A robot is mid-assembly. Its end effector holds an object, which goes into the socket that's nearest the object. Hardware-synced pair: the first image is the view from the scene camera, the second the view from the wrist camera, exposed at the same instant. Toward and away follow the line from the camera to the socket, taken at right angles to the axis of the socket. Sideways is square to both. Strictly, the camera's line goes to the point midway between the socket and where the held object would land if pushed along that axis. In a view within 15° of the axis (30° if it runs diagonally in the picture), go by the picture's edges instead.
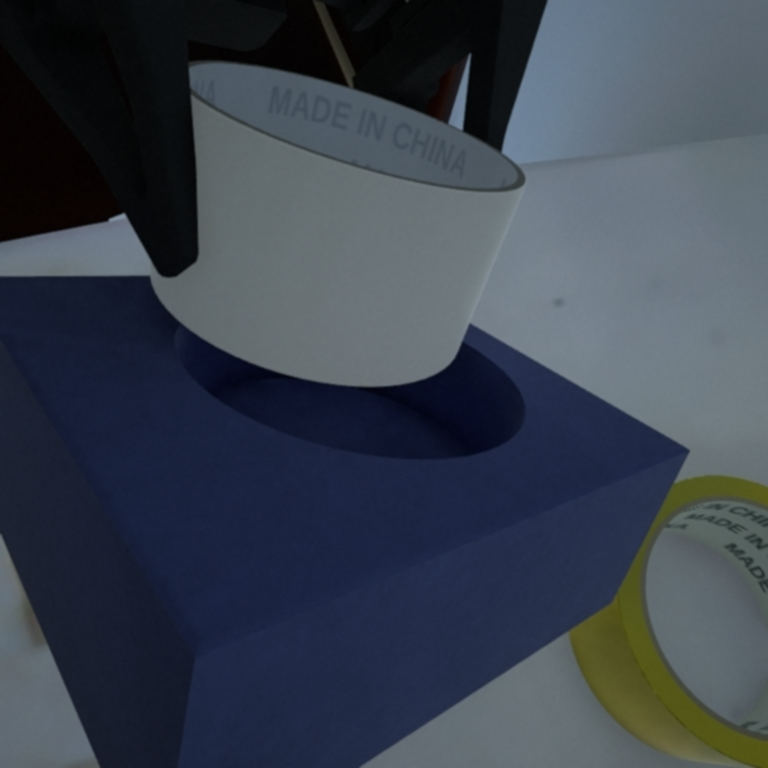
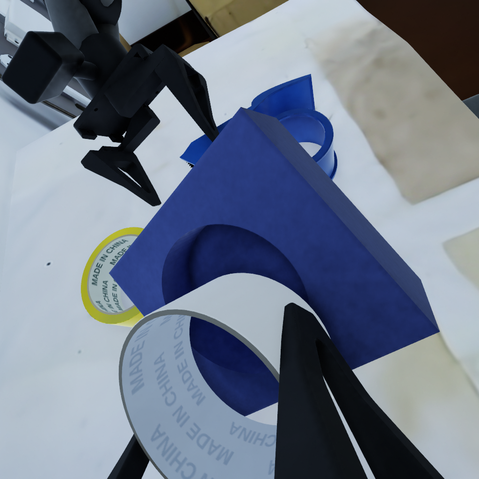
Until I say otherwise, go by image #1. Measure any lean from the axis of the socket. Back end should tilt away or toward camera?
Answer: away
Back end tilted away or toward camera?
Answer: toward
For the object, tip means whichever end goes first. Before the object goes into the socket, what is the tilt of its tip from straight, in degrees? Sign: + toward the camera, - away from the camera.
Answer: -7°
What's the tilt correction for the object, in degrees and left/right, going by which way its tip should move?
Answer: 3° right
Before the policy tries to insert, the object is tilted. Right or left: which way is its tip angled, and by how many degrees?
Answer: Left, 3 degrees
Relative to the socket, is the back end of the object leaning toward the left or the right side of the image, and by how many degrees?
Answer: Toward the right side, 3 degrees
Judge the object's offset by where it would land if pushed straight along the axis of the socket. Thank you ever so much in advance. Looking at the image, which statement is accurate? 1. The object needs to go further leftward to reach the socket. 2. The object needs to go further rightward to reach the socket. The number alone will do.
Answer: 2
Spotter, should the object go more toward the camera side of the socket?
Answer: Yes
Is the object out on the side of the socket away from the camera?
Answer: Yes
